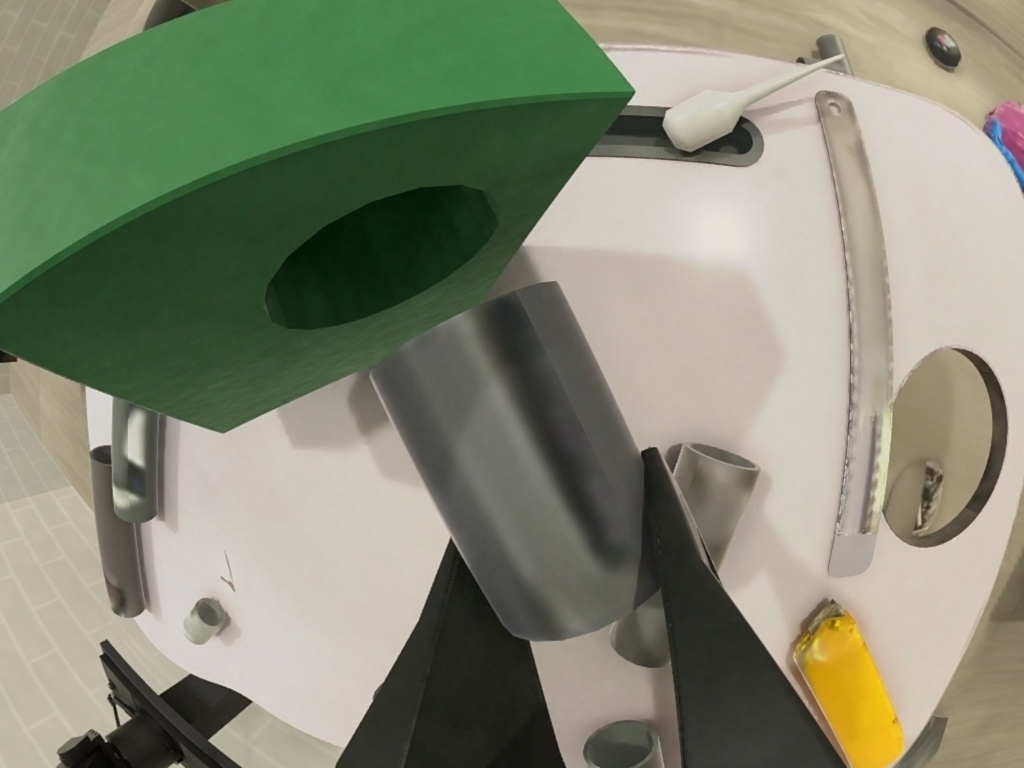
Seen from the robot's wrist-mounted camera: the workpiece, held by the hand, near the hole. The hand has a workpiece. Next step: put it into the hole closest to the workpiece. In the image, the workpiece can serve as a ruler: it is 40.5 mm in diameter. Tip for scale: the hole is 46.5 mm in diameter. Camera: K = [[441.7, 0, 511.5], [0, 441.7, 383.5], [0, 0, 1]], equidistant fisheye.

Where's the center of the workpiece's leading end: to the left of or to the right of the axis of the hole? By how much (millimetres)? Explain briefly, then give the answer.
Leading end at [465, 331], hole at [386, 267]
Gap along the axis ≈ 15.8 mm
Pushed straight in, it lands at [431, 263]
Its miss has a component of 43.3 px right
Scale that way ≈ 5.2 px/mm
Offset = 43.3 / 5.2 = 8.3 mm
So: 8.3 mm right
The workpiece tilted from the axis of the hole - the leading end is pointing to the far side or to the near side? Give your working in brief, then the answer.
If it were straight, the workpiece would be seen about 79° from end-on
It's seen about 82° from end-on
Its back end leans 82 - 79 = 3° to the far side, so its leading end points to the near side
So: near side
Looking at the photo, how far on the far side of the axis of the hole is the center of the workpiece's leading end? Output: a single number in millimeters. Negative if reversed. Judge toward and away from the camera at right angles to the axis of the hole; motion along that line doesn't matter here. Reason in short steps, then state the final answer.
Leading end at [465, 331], hole at [386, 267]
Gap along the axis ≈ 15.8 mm
Pushed straight in, it lands at [431, 263]
Its miss has a component of 16.0 px to the far side
Scale that way ≈ 1.91 px/mm
Offset = 16.0 / 1.91 = 8.4 mm
So: 8.4
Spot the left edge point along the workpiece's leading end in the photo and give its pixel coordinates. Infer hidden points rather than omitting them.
[371, 378]
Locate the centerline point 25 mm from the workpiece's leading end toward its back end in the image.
[522, 446]
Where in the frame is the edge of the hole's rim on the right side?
[501, 215]
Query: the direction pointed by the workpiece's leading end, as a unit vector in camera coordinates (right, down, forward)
[-0.44, -0.90, -0.02]
